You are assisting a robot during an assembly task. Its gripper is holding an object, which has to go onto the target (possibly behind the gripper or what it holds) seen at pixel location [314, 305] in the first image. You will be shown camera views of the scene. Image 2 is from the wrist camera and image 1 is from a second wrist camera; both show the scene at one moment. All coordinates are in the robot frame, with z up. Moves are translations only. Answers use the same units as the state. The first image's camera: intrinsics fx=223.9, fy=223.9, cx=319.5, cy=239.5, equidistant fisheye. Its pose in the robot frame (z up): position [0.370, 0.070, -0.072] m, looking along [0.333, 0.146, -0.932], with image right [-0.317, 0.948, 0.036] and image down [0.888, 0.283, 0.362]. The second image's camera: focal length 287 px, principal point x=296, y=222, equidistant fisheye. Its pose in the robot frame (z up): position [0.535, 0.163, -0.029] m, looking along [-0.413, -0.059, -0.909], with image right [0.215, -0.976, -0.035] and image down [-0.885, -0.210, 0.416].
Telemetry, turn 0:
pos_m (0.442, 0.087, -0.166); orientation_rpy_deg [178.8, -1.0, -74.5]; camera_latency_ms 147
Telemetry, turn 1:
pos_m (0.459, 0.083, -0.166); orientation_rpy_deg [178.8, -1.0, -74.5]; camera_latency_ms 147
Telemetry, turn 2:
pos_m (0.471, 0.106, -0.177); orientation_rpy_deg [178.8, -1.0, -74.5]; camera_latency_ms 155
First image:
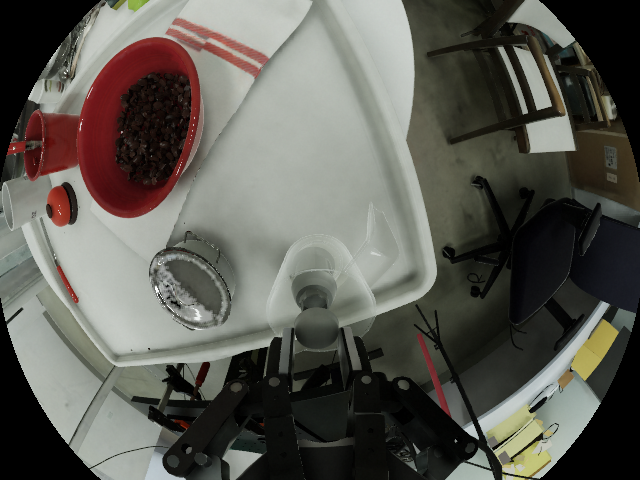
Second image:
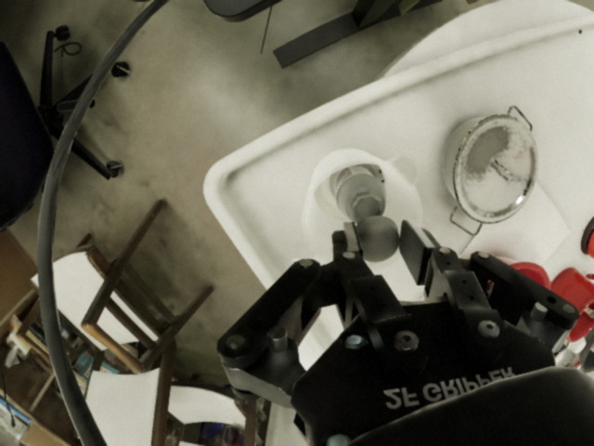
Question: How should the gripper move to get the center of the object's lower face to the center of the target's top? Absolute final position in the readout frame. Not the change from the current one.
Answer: (0.476, 0.107, -0.206)
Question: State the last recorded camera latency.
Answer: 155 ms
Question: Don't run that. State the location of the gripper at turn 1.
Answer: (0.459, 0.083, -0.166)
